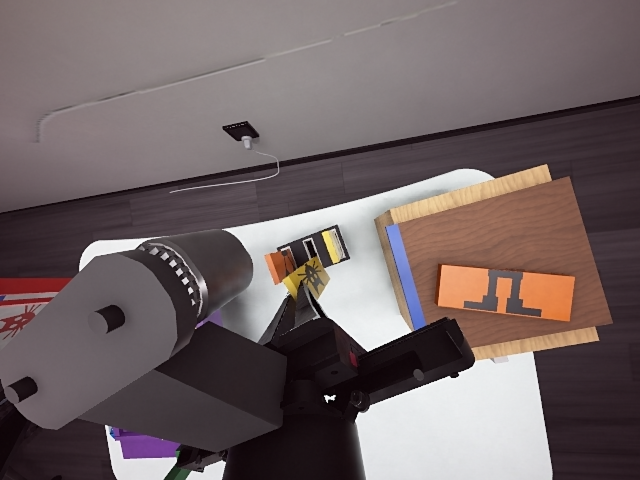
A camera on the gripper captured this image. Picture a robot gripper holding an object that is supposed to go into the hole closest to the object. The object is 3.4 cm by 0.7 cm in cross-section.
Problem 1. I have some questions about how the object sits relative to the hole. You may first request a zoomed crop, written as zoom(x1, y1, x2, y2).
zoom(280, 220, 380, 320)
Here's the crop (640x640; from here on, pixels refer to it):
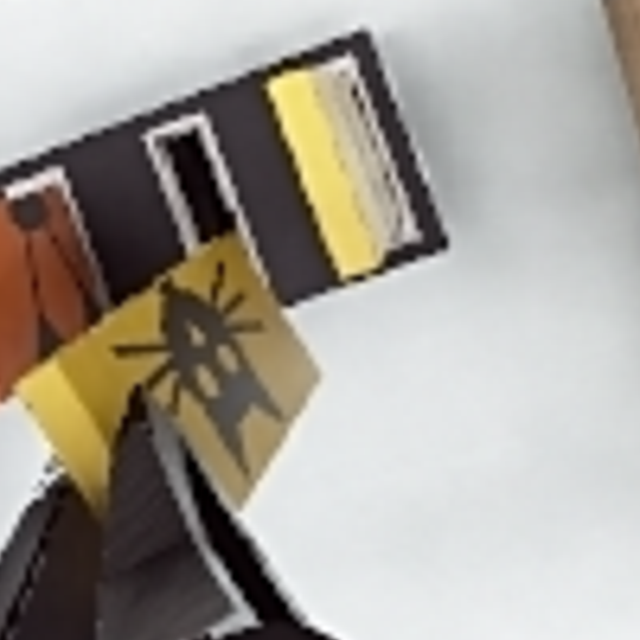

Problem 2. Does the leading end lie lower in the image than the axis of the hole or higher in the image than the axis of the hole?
Lower

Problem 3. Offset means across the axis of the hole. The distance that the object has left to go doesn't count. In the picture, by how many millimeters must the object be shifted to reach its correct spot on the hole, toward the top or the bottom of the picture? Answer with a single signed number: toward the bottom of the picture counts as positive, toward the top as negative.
-17.2 mm

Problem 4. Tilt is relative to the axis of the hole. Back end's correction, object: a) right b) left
a

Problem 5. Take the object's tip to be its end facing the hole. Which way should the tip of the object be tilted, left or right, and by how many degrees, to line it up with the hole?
Left, 5 degrees

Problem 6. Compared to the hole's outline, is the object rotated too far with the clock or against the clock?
against

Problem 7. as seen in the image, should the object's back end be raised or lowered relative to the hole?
it should be raised.

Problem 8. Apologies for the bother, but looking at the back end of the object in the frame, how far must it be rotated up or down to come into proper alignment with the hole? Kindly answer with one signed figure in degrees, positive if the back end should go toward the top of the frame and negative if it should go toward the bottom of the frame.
+4°
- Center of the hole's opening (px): [207, 212]
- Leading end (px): [263, 311]
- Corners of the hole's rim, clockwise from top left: [154, 139], [198, 122], [260, 286], [216, 303]
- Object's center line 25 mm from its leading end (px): [232, 345]
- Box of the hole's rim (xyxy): [154, 122, 260, 303]
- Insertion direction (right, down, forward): [0.15, -0.03, 0.99]
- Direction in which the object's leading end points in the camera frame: [0.23, -0.10, 0.97]
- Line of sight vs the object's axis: 19°
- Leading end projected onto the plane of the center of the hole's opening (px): [278, 294]
